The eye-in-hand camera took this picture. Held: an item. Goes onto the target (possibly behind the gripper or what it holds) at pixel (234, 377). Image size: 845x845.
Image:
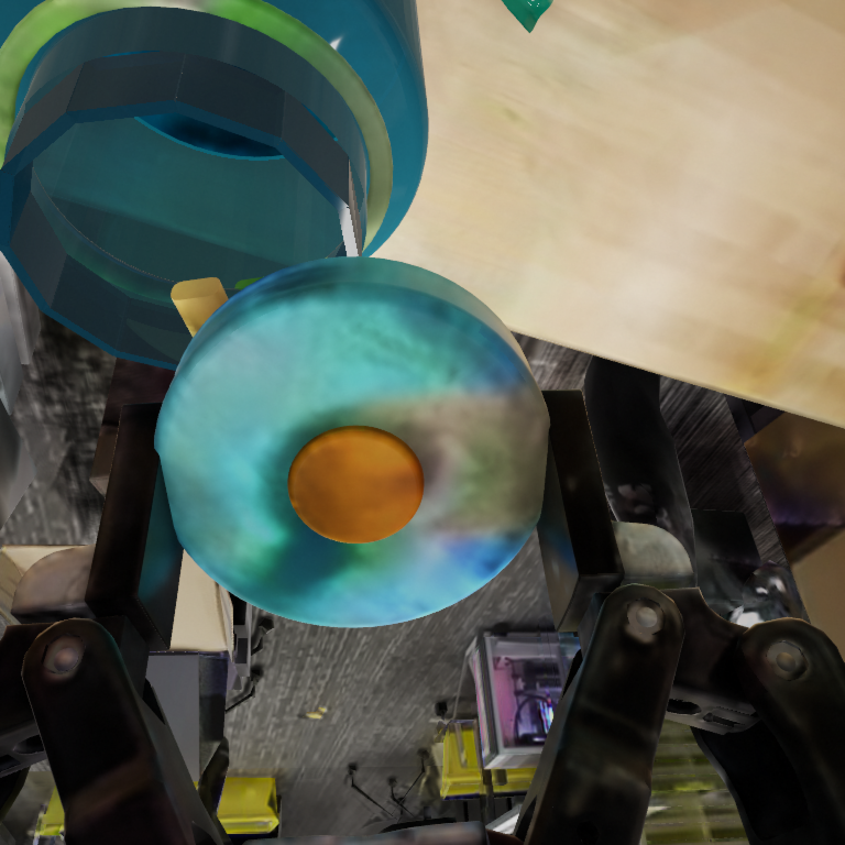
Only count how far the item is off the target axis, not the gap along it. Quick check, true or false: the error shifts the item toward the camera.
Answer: True
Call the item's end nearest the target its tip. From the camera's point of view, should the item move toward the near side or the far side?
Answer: Toward the far side.
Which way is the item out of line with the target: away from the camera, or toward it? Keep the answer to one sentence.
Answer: It is out of line toward the camera.
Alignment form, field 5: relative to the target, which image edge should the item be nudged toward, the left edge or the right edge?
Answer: Left edge
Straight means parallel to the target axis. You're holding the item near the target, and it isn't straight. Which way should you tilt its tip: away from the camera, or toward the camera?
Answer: toward
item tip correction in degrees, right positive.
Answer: -2
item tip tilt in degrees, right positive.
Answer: 2
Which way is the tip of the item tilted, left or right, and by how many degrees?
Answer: Right, 2 degrees
